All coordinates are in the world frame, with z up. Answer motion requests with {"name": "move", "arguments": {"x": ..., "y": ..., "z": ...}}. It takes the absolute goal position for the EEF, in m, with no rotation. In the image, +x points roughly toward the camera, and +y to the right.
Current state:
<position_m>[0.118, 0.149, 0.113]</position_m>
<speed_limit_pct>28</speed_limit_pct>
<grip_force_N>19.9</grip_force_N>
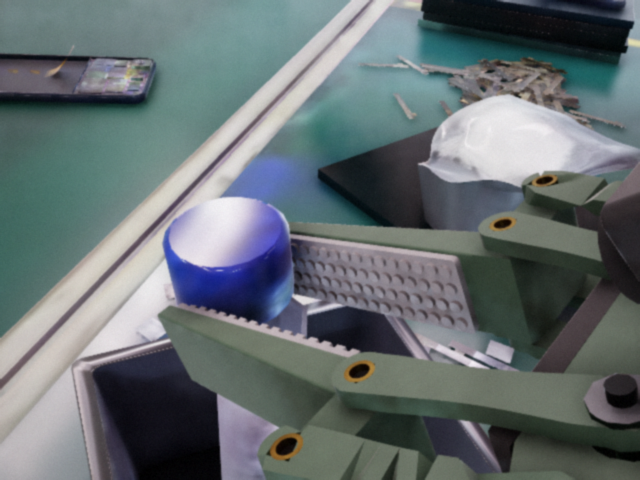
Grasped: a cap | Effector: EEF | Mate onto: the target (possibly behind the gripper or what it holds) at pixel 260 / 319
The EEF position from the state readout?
[0.118, 0.149, 0.113]

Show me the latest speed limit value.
28%
